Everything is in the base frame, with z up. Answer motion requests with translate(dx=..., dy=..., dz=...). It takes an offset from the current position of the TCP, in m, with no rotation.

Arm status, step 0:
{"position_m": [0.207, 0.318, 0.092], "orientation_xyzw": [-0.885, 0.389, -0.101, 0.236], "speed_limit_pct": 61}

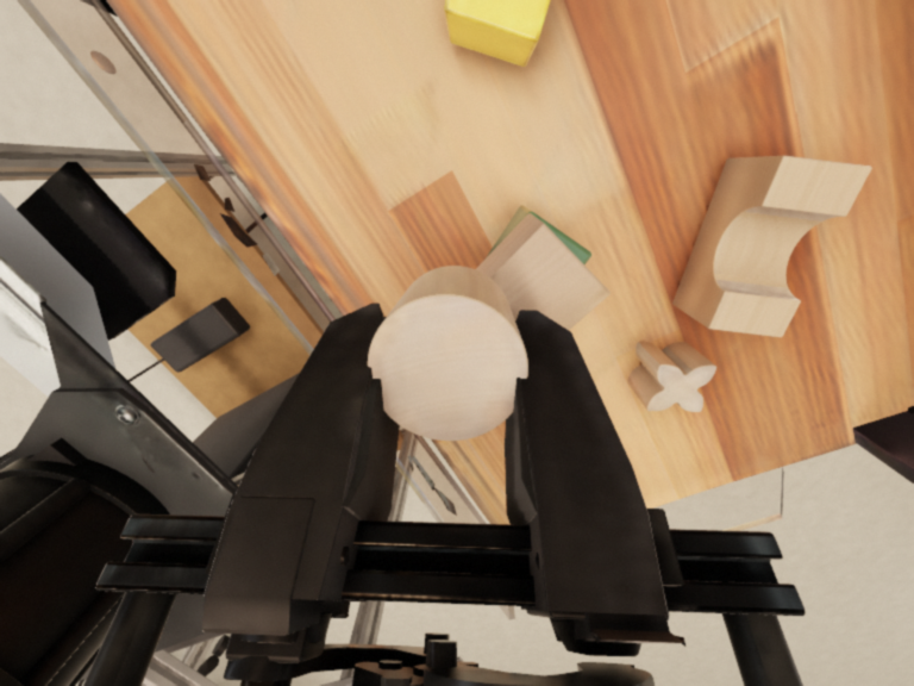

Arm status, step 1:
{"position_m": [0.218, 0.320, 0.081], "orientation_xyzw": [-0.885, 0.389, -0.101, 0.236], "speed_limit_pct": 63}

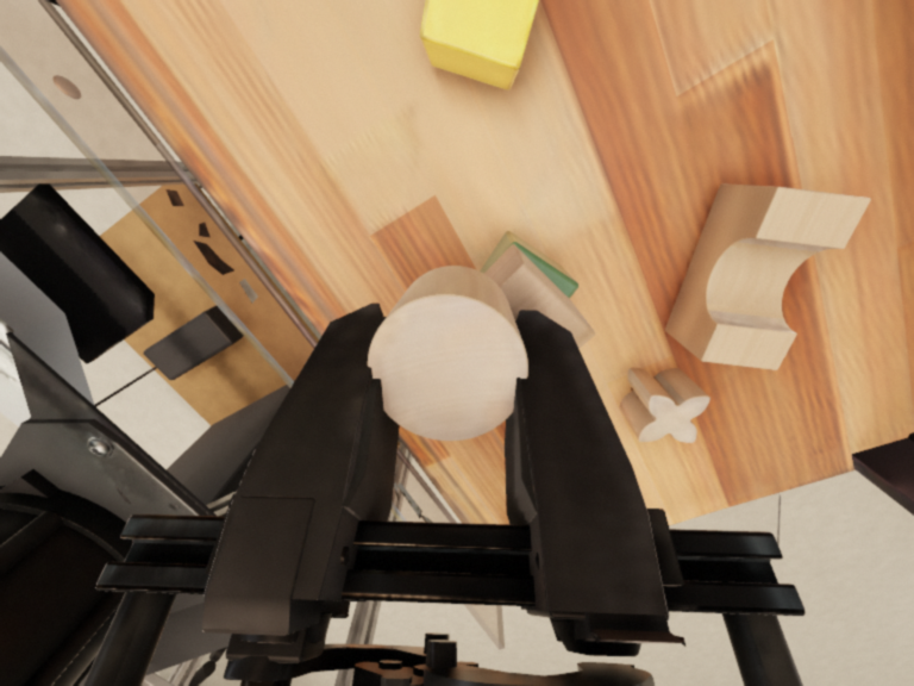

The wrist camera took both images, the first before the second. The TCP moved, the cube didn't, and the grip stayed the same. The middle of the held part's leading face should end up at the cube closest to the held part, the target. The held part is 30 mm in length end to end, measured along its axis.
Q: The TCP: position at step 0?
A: [0.207, 0.318, 0.092]

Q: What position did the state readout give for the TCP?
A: [0.218, 0.320, 0.081]
